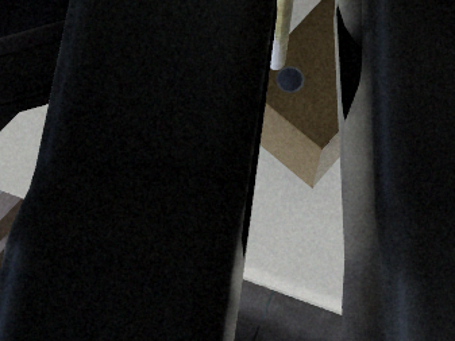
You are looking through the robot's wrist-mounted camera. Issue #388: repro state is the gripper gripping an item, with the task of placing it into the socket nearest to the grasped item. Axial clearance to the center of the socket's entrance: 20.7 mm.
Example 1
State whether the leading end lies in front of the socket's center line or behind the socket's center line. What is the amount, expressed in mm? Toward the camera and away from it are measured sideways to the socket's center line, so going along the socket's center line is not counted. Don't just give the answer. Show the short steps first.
Leading end at [276, 61], socket at [290, 79]
Gap along the axis ≈ 20.7 mm
Pushed straight in, it lands at [273, 90]
Its miss has a component of 12.7 px toward the viewer
Scale that way ≈ 3.61 px/mm
Offset = 12.7 / 3.61 = 3.5 mm
So: in front, 3.5 mm
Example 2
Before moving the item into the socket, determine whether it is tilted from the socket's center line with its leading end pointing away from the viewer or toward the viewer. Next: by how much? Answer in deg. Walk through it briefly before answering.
If it were straight, the item would be seen about 21° from end-on
It's seen about 15° from end-on
Its rear end leans 21 - 15 = 6° toward the viewer, so its leading end points away from the viewer
So: away, 6°
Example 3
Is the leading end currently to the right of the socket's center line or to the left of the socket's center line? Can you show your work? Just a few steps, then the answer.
Leading end at [276, 61], socket at [290, 79]
Gap along the axis ≈ 20.7 mm
Pushed straight in, it lands at [273, 90]
Its miss has a component of 15.1 px to the left
Scale that way ≈ 3.86 px/mm
Offset = 15.1 / 3.86 = 3.9 mm
So: left
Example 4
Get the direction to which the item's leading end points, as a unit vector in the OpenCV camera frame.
[0.00, 0.27, 0.96]
